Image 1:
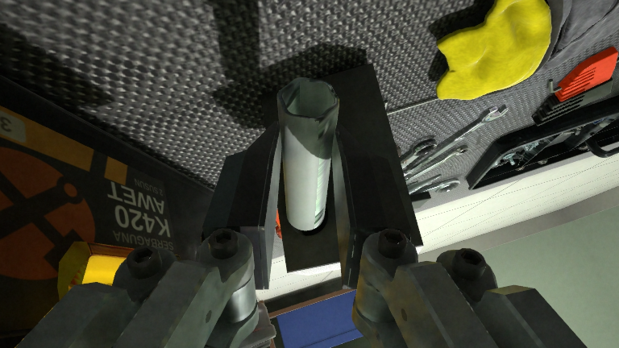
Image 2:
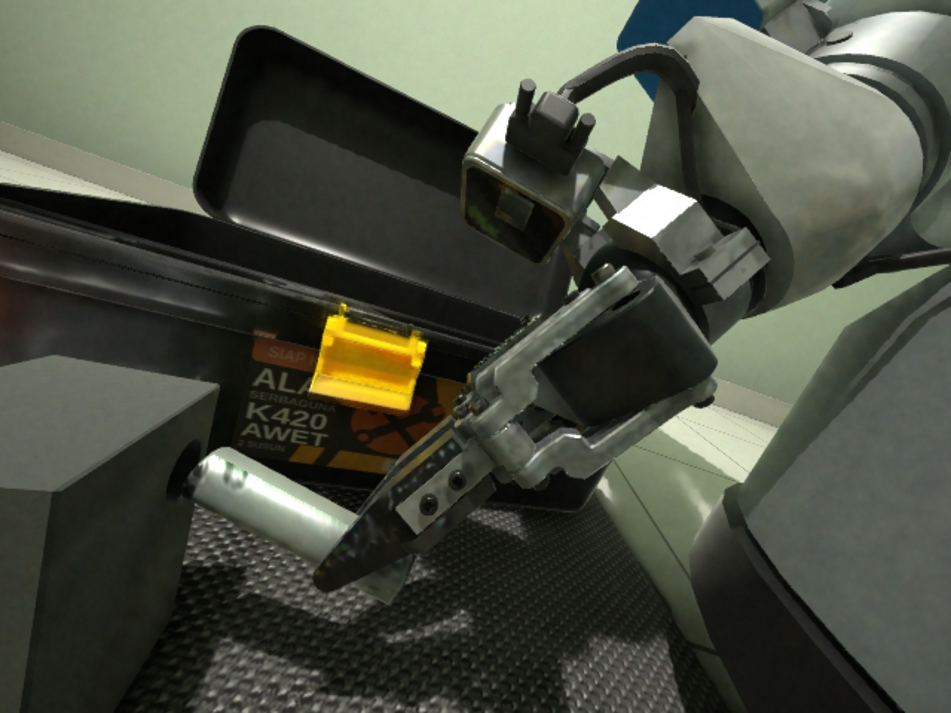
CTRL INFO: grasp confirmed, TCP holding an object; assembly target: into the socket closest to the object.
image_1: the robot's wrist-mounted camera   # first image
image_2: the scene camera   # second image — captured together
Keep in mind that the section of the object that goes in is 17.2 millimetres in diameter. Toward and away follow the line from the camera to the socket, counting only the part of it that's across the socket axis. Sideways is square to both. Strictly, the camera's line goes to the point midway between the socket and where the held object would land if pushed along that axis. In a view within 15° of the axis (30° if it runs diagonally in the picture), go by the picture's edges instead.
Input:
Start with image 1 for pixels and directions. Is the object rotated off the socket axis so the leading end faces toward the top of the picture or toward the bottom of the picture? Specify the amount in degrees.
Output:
Down, 16.7 deg

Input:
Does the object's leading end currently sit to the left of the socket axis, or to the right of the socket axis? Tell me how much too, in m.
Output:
Left, 0.0001 m

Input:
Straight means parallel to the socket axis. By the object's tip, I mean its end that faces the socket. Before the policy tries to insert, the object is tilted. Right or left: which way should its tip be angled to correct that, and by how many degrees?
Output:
Right, 13.6 degrees

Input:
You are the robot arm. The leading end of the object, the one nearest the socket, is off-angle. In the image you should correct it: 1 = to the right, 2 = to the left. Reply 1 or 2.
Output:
1
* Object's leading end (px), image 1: (305, 214)
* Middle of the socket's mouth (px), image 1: (308, 215)
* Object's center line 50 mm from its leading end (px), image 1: (306, 146)
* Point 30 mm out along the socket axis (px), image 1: (290, 201)
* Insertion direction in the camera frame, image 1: [0.23, 0.29, 0.93]
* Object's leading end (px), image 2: (205, 470)
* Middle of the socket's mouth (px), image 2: (185, 469)
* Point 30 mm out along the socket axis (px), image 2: (290, 480)
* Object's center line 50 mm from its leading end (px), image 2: (344, 542)
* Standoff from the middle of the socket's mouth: 0.0053 m
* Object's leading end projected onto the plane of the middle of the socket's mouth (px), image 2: (185, 468)
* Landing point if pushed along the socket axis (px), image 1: (308, 216)

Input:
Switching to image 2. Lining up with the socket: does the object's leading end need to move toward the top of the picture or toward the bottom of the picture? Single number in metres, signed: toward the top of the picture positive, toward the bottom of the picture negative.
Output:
-0.0004
